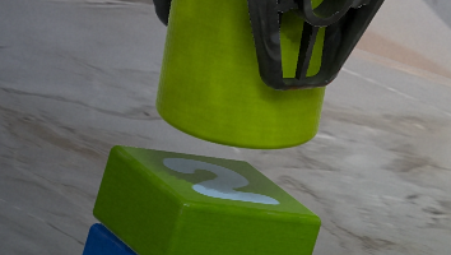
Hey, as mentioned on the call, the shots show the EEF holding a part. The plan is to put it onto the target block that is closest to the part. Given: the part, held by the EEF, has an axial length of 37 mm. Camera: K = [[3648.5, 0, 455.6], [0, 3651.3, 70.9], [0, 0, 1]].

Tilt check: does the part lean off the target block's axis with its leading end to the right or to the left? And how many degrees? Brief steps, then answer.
Leading end at [236, 121]
10 mm back along its center line: [245, 67]
If it were straight, that would be at [252, 67]
The difference has a component of 6.9 px to the left
At about 5.83 px/mm, that's 6.9 / 5.83 = 1.2 mm
Its back end leans asin(1.2 / 10) = 7° that way, so its leading end points to the right
Final answer: right, 7 deg

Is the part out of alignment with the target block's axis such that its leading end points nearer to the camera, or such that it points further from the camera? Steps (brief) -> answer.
Leading end at [236, 121]
10 mm back along its center line: [245, 67]
If it were straight, that would be at [252, 67]
The difference has a component of 1.2 px nearer to the camera
At about 1.31 px/mm, that's 1.2 / 1.31 = 0.9 mm
Its back end leans asin(0.9 / 10) = 5° that way, so its leading end points further from the camera
Final answer: further
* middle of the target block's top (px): [217, 180]
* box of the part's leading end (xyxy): [154, 92, 317, 152]
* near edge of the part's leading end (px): [229, 148]
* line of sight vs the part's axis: 71 deg
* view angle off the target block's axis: 75 deg
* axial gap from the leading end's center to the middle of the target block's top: 10.9 mm
